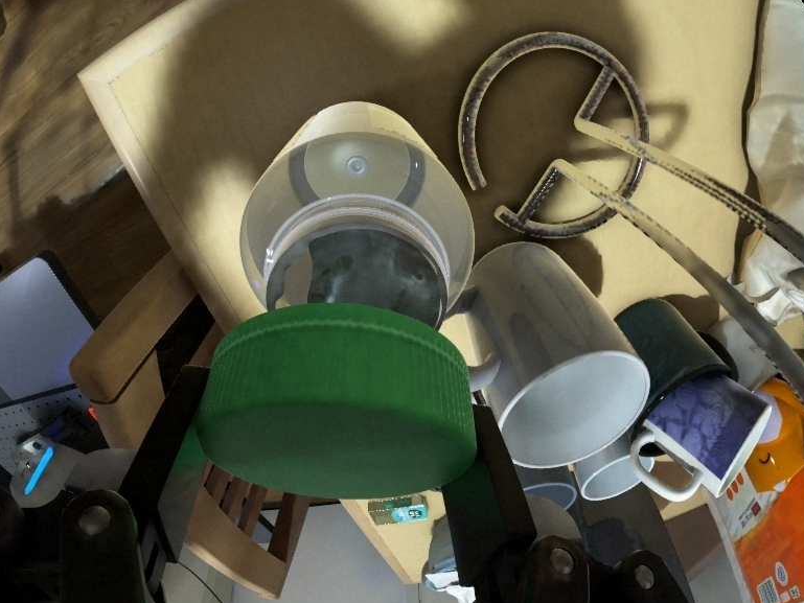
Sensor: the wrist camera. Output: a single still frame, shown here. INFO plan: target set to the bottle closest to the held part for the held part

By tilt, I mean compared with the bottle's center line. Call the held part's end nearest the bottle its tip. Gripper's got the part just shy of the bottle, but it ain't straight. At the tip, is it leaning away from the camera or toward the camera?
Toward
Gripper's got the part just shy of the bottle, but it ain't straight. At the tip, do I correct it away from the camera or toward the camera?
Away
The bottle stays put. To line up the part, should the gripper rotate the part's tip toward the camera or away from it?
Rotate the tip 14.5° away from the camera.
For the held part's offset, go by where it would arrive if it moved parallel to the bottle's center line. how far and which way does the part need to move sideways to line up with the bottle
3.5 mm right
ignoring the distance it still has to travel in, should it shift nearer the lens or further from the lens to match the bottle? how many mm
nearer the lens, 6.8 mm
